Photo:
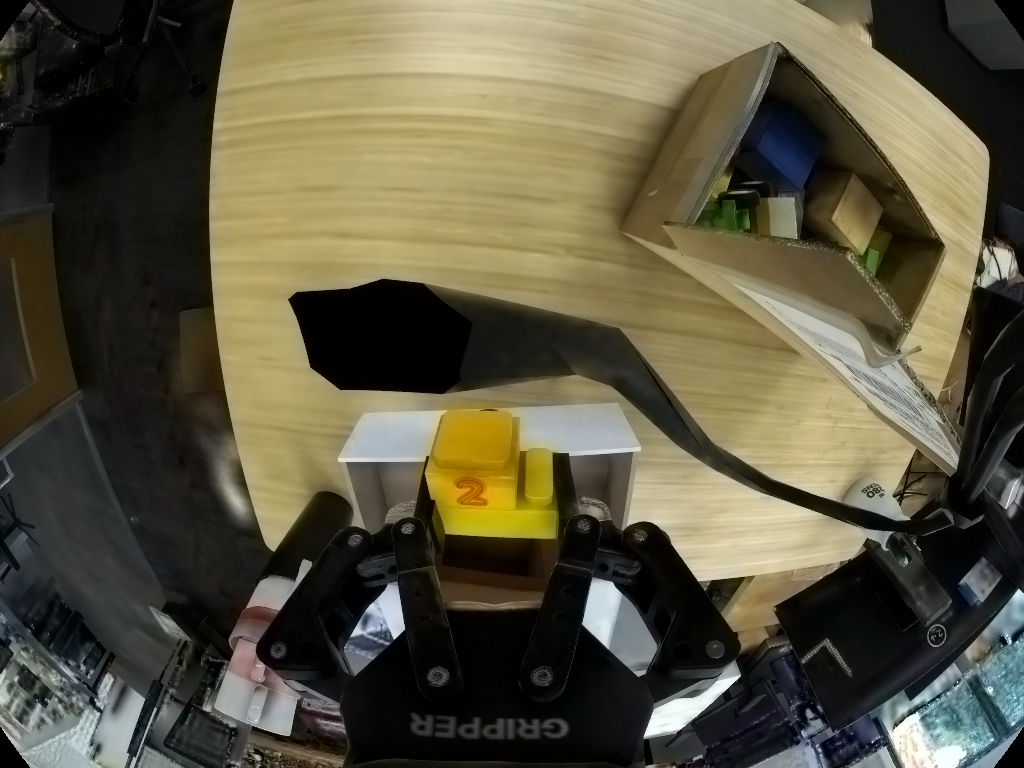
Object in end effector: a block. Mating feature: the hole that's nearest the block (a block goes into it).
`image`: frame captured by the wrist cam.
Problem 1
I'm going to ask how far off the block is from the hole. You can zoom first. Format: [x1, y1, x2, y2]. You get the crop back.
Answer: [320, 380, 620, 680]
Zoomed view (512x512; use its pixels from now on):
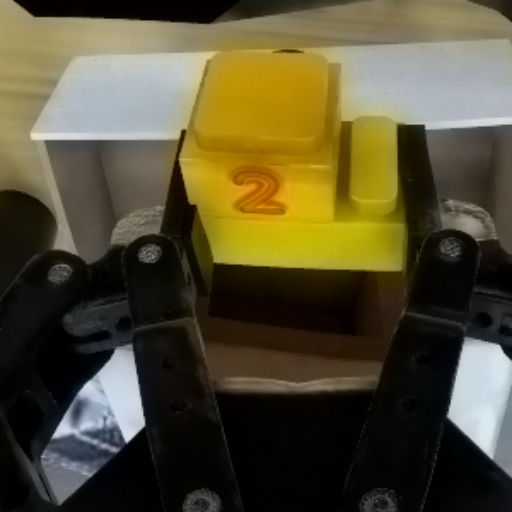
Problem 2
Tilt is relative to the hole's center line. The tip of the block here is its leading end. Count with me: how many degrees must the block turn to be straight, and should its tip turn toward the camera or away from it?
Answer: 15.1 degrees, toward the camera.
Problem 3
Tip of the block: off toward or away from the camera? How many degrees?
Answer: Away, 15.1°
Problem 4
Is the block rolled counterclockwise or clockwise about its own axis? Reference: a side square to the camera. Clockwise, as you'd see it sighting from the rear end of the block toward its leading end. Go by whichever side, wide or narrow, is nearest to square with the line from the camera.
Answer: clockwise
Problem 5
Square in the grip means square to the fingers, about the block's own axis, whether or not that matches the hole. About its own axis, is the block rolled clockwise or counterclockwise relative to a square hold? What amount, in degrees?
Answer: 3.8° clockwise
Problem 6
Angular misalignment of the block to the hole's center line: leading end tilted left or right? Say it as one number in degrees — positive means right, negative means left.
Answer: 11.5
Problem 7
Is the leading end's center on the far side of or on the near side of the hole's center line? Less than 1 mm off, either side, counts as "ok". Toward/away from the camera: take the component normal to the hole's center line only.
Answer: near side
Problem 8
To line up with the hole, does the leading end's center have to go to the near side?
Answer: no
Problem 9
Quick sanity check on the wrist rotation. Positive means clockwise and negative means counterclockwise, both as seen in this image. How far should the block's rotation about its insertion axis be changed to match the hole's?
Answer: -4.5°
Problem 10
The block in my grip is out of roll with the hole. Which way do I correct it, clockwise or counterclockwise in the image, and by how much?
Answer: Counterclockwise, by 4.5°.
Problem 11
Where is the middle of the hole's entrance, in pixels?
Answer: (297, 285)
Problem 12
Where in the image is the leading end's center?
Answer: (307, 216)
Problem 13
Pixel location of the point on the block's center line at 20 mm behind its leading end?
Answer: (304, 164)
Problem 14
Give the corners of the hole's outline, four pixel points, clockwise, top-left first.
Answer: (217, 233), (373, 256), (385, 338), (207, 316)
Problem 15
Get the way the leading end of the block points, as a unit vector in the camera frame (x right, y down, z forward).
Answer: [0.02, 0.80, 0.59]
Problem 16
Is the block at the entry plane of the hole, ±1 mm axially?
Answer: no
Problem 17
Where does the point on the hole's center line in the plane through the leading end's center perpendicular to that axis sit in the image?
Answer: (325, 193)
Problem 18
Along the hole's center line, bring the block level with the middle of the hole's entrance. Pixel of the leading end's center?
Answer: (280, 309)
